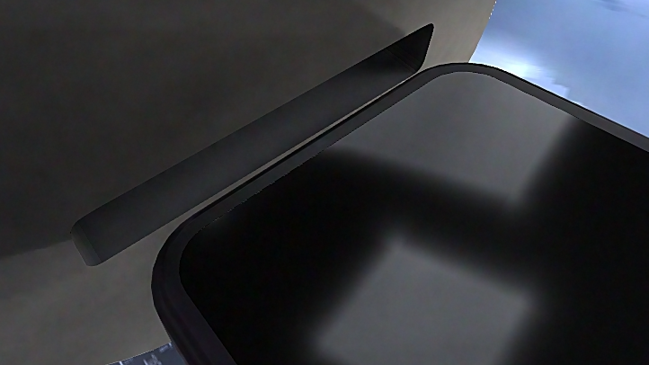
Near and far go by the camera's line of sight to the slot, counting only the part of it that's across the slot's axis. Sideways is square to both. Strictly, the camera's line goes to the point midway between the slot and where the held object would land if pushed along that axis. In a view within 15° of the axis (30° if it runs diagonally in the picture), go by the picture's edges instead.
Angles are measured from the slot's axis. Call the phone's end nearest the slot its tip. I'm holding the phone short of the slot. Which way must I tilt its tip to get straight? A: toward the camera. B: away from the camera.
A
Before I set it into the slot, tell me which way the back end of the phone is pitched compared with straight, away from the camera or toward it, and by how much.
Toward the camera by 10°
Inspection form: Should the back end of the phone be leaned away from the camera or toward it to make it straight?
The back end should be leaned 10° away from the camera.
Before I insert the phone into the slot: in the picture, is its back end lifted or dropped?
Lifted
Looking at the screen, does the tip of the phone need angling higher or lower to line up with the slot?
Higher
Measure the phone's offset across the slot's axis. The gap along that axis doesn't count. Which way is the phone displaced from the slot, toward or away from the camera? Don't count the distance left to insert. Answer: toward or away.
away
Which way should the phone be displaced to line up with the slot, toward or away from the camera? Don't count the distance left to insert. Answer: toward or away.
toward
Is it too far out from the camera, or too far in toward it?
Too far out from the camera, 5.2 mm.
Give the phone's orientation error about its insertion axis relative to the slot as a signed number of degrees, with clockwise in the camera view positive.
-2°
